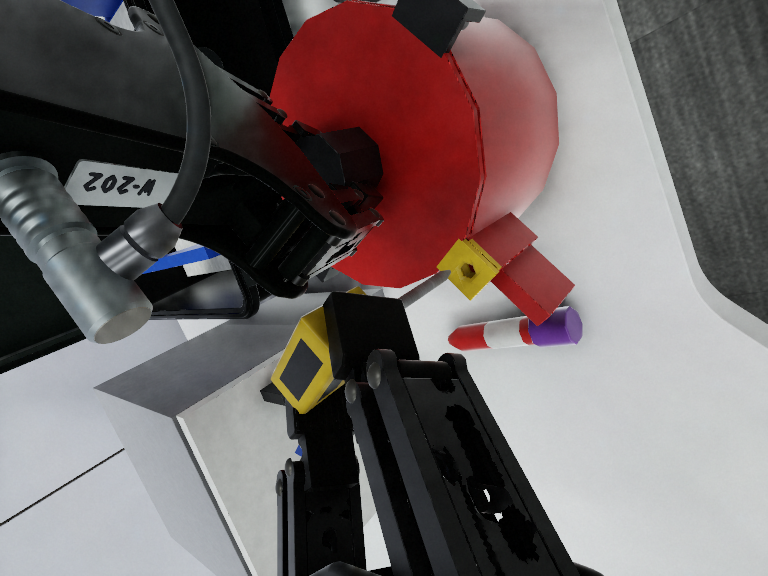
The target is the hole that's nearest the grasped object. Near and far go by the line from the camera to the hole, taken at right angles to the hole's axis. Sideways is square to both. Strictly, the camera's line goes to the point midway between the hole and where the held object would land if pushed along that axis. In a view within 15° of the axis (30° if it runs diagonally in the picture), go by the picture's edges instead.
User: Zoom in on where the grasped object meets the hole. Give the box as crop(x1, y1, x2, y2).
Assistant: crop(390, 210, 500, 320)
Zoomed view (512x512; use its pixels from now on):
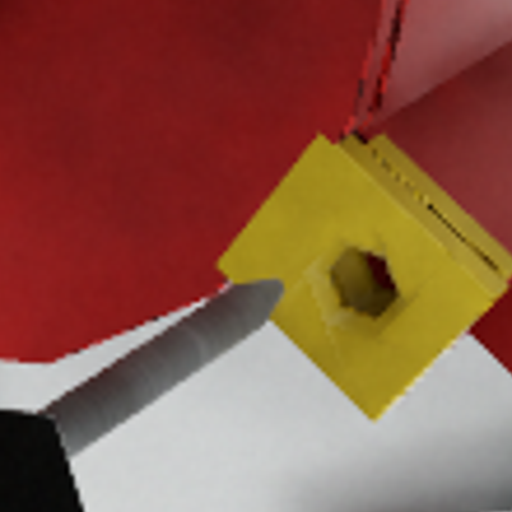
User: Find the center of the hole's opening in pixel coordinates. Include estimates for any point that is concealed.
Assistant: (355, 288)
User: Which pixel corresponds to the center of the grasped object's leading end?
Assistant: (277, 286)
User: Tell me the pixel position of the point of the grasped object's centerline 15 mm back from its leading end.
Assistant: (174, 355)
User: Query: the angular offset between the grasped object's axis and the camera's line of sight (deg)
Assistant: 37
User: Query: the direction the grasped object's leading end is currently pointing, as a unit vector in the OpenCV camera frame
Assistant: [0.61, -0.36, 0.71]
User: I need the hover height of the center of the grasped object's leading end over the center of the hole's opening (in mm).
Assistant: 14
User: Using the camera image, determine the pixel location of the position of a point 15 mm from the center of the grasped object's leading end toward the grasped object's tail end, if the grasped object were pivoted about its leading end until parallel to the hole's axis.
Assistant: (173, 358)
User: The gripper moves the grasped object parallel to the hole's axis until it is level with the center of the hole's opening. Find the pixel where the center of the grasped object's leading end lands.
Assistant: (365, 225)
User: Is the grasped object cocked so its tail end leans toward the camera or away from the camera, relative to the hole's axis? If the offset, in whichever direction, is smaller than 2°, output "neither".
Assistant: neither
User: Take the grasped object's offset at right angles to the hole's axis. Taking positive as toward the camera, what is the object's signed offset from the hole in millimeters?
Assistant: +5 mm
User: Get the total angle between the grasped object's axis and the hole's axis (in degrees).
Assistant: 1
